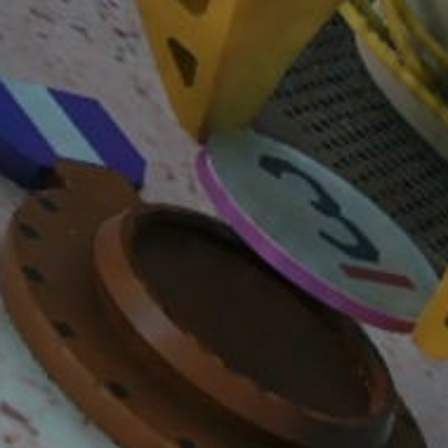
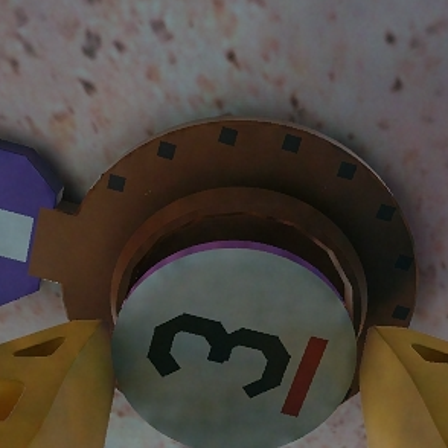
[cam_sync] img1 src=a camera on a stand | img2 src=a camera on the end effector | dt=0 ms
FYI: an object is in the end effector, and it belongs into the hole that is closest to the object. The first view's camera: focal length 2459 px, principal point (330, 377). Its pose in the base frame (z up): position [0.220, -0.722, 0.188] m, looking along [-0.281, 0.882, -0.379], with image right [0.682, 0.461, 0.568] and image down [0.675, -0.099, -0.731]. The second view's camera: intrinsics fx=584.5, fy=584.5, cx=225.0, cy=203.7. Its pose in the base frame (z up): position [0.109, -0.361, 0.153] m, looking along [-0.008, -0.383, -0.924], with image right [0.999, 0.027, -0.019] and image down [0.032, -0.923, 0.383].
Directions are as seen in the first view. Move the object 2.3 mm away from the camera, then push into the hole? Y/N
No. That move goes the wrong way. Move the object 2.3 mm towards the camera. Then guide it straight in.
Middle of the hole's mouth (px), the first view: (260, 312)
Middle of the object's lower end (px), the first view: (314, 239)
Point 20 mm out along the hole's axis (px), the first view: (342, 203)
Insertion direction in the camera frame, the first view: [-0.57, 0.73, 0.38]
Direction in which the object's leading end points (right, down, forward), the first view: [-0.57, 0.73, 0.36]
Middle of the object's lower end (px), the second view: (233, 347)
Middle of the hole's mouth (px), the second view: (238, 316)
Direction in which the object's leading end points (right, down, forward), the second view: [0.02, -0.37, 0.93]
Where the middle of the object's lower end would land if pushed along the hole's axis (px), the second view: (234, 306)
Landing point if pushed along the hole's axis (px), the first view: (263, 306)
